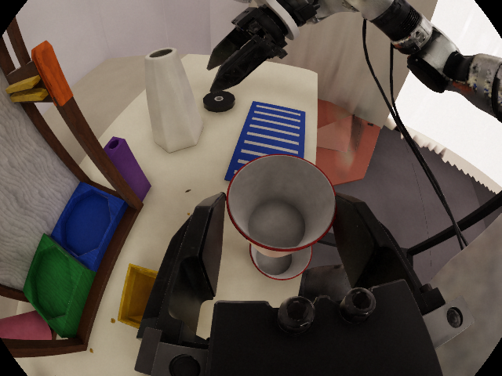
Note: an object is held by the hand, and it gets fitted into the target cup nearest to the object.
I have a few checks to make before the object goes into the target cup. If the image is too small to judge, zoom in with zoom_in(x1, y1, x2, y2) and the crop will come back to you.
zoom_in(210, 190, 350, 330)
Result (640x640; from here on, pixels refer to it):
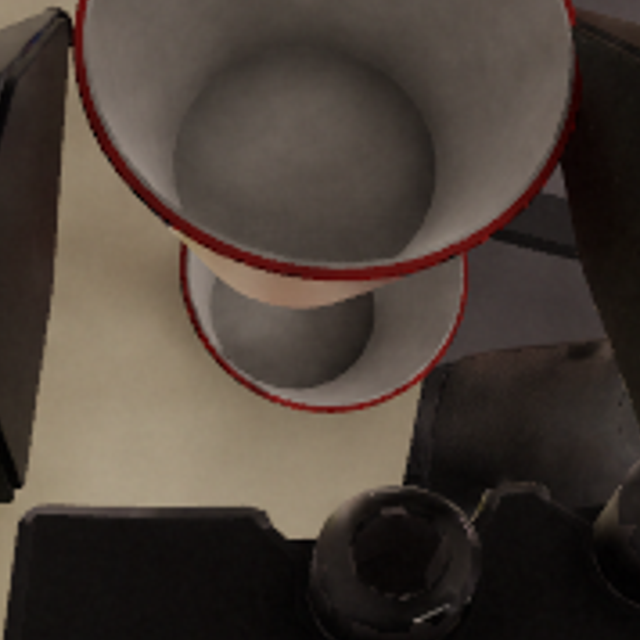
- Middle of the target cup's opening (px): (328, 265)
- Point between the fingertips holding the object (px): (322, 12)
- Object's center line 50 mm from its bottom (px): (334, 24)
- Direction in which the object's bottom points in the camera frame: [0.03, 0.55, 0.84]
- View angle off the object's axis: 21°
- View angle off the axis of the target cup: 19°
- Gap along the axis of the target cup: 29.9 mm
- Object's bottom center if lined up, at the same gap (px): (369, 215)
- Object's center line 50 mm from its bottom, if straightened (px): (383, 35)
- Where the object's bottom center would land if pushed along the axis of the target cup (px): (269, 248)

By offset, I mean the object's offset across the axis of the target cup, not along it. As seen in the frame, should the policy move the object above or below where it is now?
Below

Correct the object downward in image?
Yes

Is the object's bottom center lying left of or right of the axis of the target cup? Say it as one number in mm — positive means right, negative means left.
-10.8

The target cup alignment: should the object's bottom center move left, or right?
Right

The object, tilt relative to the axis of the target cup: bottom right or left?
Right

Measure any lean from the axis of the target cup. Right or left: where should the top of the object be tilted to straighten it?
right

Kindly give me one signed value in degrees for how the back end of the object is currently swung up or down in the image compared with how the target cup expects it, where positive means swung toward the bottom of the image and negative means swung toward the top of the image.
-2°
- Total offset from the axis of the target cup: 11.3 mm
